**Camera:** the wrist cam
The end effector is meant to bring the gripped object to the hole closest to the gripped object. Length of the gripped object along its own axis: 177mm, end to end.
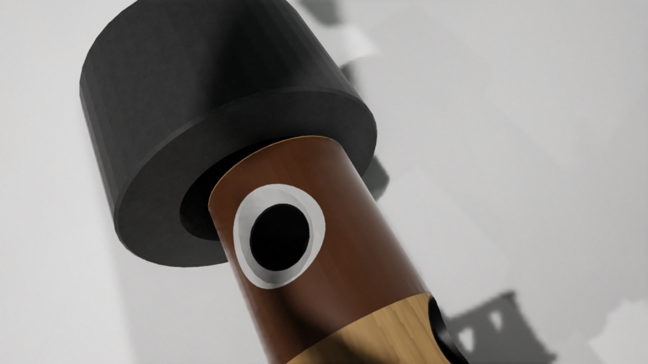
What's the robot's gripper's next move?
Shift the gripped object 4.3 mm left and 4.5 mm away from the camera. Then slide it straight in.
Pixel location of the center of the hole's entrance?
(261, 193)
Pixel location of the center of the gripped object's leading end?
(280, 186)
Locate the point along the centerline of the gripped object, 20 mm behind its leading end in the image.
(322, 270)
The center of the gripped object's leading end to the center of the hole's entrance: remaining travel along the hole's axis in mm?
3.0 mm
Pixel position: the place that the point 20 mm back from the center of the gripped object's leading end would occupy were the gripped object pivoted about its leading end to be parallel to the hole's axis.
(324, 269)
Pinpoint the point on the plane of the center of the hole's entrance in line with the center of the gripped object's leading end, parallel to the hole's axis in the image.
(274, 175)
